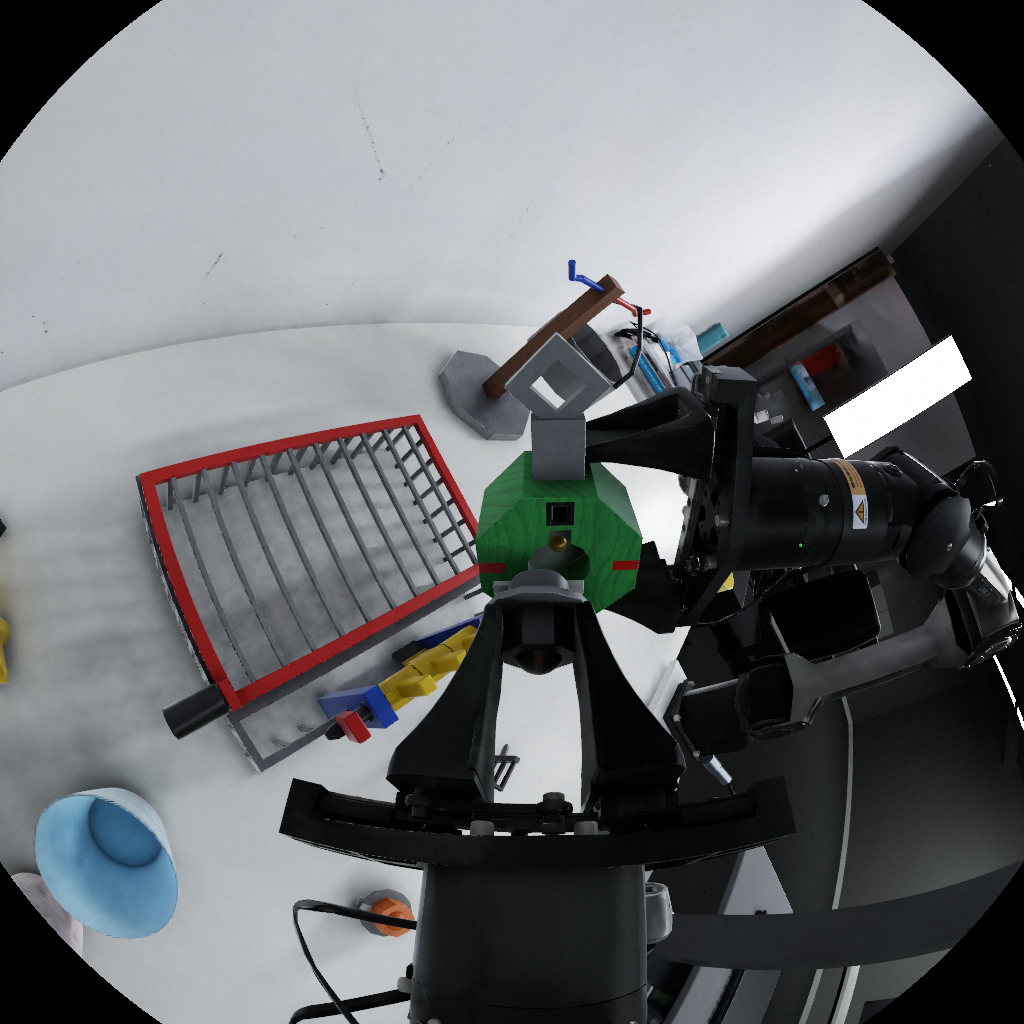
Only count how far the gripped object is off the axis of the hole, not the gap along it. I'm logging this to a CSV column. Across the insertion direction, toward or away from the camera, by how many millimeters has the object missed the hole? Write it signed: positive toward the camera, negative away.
-2.0
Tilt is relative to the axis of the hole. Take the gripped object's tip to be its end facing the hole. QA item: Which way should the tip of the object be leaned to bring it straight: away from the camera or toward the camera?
The tip should be leaned 15.1° away from the camera.
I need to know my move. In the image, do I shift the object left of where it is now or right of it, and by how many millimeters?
Right of it, 8.6 mm
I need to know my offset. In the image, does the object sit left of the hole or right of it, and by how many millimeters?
Left of it, 8.6 mm
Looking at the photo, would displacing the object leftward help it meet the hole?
No
